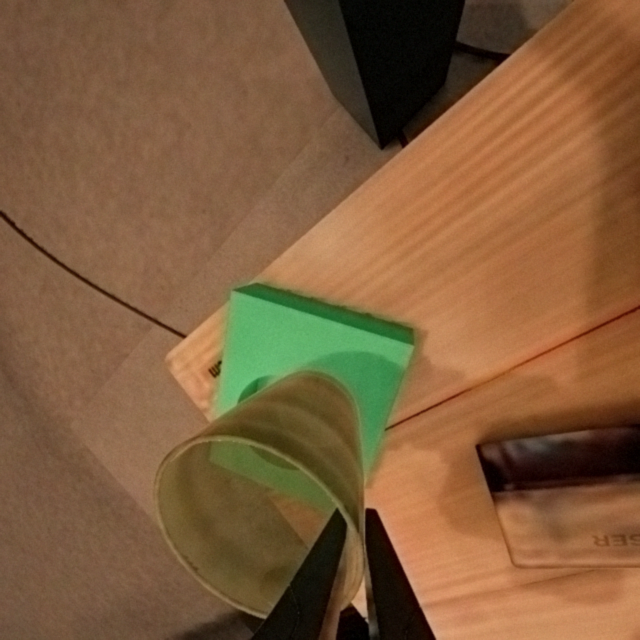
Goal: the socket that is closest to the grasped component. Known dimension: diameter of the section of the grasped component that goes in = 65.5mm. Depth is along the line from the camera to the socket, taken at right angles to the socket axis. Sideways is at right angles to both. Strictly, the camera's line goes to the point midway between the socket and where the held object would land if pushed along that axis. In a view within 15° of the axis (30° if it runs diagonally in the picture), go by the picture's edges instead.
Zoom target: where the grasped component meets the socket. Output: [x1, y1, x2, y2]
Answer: [100, 260, 480, 640]
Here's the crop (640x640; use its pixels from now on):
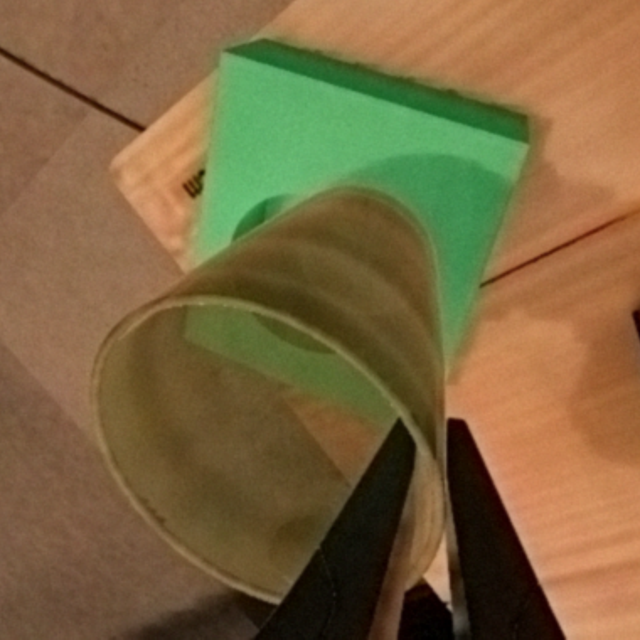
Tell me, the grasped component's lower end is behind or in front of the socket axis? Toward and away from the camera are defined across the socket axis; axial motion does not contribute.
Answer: in front
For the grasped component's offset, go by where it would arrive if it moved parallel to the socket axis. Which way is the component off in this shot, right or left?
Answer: It's off to the right.
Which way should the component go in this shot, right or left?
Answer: It should go left.
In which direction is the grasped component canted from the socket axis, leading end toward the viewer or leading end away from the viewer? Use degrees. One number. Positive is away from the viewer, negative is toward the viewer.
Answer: 0
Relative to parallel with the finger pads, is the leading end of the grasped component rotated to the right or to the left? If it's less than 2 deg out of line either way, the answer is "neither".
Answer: right
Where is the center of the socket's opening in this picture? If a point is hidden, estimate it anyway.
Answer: (310, 276)
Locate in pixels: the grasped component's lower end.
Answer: (362, 251)
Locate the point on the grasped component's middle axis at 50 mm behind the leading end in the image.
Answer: (308, 353)
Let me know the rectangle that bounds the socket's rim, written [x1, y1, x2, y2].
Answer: [229, 193, 398, 353]
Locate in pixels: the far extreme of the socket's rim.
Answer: (275, 335)
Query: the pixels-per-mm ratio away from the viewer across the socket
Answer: 2.1
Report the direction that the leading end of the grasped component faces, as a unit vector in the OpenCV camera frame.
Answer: [0.27, -0.26, 0.93]
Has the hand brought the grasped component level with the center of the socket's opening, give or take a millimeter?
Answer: no
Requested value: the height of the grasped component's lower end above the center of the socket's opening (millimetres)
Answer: 4.7 mm
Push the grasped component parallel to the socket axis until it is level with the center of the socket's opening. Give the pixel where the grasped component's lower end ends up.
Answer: (365, 245)
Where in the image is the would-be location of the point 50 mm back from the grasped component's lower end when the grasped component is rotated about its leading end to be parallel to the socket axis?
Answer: (308, 352)
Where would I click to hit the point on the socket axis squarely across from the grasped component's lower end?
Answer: (305, 283)
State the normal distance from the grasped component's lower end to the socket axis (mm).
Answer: 28.5 mm
